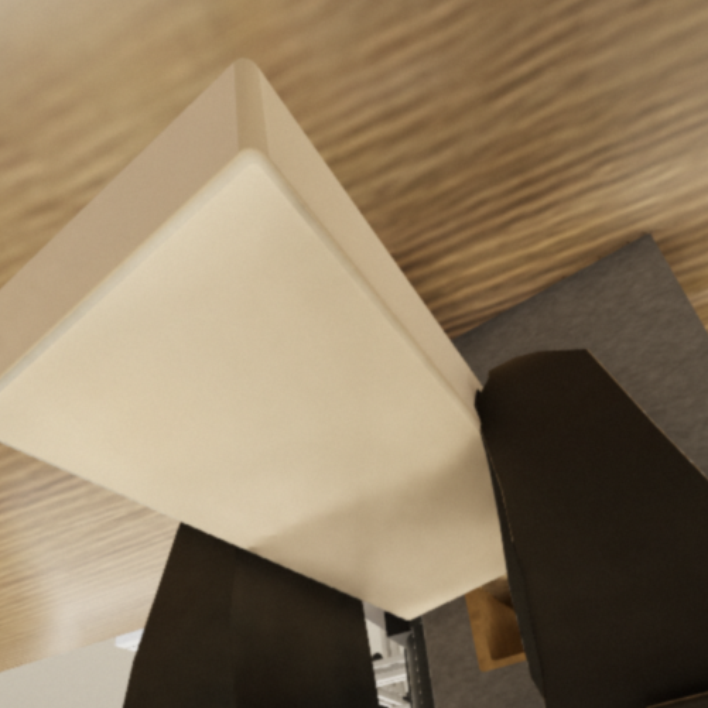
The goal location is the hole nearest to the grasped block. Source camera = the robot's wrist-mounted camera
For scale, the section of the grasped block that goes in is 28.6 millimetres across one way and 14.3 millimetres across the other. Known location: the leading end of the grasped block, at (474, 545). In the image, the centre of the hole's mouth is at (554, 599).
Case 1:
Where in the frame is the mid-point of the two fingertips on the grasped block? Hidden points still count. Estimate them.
(396, 467)

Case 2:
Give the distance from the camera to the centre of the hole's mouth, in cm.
10.9 cm

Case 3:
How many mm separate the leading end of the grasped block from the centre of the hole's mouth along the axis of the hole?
29.3 mm

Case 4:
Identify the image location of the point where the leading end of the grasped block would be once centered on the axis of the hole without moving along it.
(496, 549)

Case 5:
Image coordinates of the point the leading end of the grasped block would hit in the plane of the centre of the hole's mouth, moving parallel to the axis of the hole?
(536, 594)

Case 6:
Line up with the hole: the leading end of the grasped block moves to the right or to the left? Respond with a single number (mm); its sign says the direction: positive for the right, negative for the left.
3.6

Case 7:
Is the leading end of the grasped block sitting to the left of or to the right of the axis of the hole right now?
Left

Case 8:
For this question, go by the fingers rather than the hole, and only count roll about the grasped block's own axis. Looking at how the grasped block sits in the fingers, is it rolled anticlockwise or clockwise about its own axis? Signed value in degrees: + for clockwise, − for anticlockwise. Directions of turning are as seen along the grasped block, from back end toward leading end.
-7

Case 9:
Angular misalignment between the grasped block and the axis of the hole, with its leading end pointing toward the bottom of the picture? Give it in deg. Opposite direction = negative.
0

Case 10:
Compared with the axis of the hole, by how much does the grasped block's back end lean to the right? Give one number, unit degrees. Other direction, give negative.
0

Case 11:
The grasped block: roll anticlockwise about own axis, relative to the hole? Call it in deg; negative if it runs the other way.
8

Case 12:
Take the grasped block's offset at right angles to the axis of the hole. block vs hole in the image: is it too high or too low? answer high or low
high
